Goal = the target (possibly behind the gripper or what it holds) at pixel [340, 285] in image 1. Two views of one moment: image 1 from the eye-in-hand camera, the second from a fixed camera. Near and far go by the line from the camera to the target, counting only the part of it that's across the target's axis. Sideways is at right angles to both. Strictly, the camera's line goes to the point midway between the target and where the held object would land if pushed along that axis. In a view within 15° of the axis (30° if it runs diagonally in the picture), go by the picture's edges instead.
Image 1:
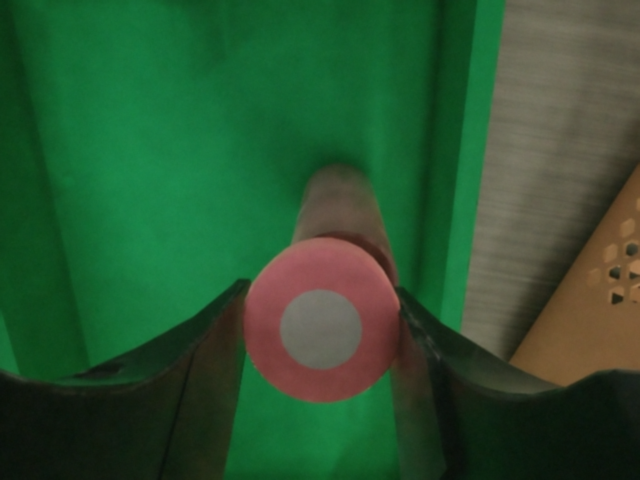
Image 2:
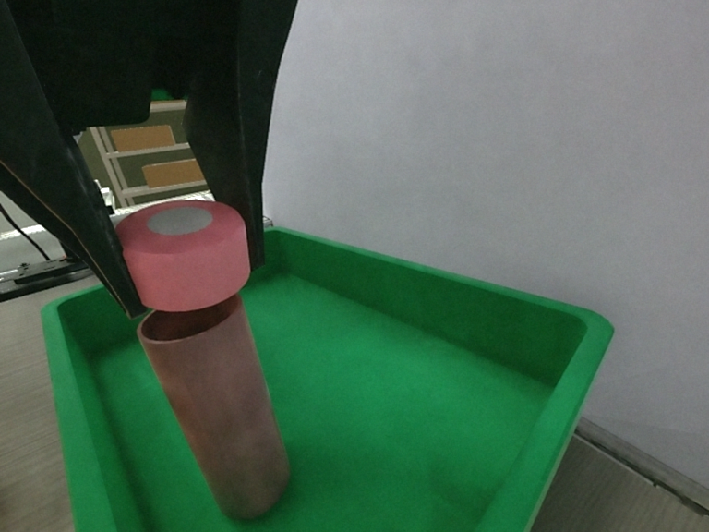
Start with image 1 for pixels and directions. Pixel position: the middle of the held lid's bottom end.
[323, 306]
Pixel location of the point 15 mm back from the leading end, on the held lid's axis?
[322, 319]
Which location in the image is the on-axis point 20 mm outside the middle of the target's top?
[341, 314]
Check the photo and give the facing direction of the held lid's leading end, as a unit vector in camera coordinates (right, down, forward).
[0.04, -0.10, 0.99]
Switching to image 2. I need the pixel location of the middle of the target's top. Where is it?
[192, 312]
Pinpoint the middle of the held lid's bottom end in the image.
[193, 274]
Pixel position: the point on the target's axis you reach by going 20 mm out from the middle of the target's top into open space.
[176, 270]
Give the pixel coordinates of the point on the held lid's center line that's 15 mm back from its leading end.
[186, 243]
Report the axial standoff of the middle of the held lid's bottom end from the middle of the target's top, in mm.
16.0
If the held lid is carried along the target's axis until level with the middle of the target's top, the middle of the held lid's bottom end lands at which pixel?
[205, 307]
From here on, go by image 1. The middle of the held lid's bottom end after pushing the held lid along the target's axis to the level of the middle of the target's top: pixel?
[325, 283]
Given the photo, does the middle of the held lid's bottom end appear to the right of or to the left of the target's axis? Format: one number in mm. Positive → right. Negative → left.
-5.5
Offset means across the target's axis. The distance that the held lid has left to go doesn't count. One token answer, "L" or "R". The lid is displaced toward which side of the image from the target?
L
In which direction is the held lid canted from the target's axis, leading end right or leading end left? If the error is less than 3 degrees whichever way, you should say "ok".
ok
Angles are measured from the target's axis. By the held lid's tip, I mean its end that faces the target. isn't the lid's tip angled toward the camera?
no
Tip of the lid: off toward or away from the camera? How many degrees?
Away, 15°
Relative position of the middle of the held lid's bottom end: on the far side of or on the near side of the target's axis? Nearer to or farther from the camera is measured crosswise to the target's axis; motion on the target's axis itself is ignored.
near side
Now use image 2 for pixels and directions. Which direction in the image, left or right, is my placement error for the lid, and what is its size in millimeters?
Right, 5.5 mm
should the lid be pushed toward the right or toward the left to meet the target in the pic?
toward the left
